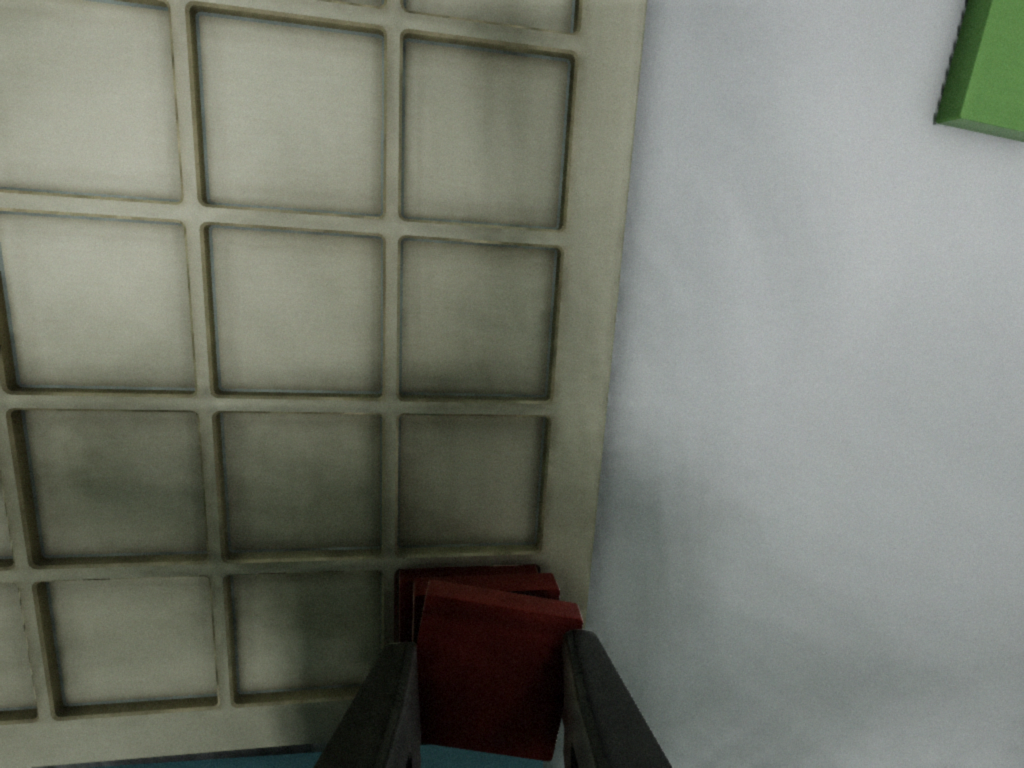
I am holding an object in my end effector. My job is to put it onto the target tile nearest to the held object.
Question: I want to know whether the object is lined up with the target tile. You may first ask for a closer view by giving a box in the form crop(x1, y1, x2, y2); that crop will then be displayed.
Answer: crop(340, 478, 630, 768)
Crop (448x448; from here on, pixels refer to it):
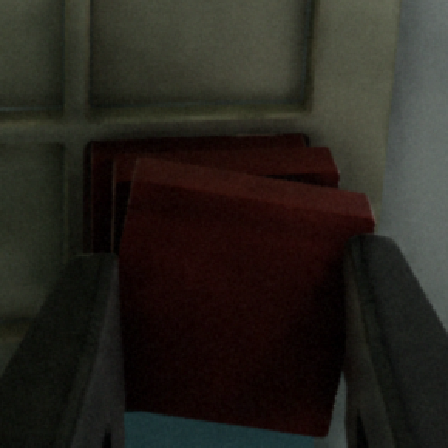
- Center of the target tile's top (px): (224, 274)
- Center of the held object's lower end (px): (232, 281)
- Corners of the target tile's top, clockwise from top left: (113, 180), (342, 169), (324, 360), (108, 378)
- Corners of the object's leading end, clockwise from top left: (137, 154), (369, 192), (322, 402), (97, 369)
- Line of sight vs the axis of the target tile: 39°
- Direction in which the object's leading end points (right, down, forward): [-0.04, -0.14, 0.99]
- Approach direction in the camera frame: [-0.17, -0.24, 0.96]
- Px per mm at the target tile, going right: 9.0
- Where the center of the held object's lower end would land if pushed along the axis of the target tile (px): (227, 257)
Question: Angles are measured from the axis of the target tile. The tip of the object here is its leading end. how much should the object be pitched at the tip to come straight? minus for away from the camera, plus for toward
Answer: +7°
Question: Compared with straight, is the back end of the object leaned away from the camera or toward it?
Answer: Toward the camera
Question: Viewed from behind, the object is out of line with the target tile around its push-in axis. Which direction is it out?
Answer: Clockwise
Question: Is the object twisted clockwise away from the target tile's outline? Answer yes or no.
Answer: Yes
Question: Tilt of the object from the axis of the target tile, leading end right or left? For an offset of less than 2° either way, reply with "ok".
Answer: Right
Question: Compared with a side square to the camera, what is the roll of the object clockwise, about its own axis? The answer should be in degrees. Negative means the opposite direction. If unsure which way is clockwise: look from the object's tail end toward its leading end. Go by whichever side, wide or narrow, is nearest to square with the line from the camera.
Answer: 12
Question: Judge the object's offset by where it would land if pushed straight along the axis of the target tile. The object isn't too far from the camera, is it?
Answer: No, it isn't.
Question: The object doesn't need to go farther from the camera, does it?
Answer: Yes, it does.
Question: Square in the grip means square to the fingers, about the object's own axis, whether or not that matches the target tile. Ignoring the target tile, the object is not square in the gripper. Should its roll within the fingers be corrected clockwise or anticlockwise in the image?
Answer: Anticlockwise
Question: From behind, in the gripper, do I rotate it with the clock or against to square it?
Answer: against
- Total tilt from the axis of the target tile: 10°
